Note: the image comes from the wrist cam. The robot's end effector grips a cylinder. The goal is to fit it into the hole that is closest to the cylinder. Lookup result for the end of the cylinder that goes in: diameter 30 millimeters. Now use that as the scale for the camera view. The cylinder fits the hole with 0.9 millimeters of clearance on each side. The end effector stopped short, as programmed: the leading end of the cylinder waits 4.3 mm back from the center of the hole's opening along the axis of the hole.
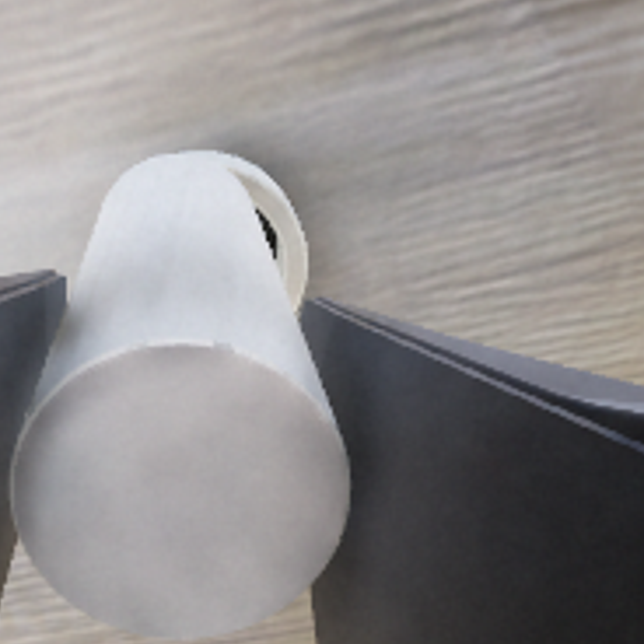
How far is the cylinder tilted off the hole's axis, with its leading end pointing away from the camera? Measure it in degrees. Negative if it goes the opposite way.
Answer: -1

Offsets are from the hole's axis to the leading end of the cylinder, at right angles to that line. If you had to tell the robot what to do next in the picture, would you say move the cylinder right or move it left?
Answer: I'd say move it right.

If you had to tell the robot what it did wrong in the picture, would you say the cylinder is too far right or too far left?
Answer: I'd say it's too far left.

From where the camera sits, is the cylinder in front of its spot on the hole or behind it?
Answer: in front

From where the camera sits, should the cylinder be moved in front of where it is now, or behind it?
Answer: behind

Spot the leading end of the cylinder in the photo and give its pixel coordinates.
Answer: (178, 232)

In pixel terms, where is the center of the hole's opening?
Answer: (200, 269)

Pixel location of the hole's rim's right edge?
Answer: (286, 271)

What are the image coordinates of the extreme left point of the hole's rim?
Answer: (114, 266)

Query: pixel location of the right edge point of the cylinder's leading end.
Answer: (257, 233)

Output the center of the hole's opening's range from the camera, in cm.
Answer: 16.9 cm

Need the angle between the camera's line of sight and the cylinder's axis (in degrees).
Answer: 15

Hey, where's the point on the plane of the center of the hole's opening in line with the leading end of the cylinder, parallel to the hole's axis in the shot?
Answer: (178, 226)
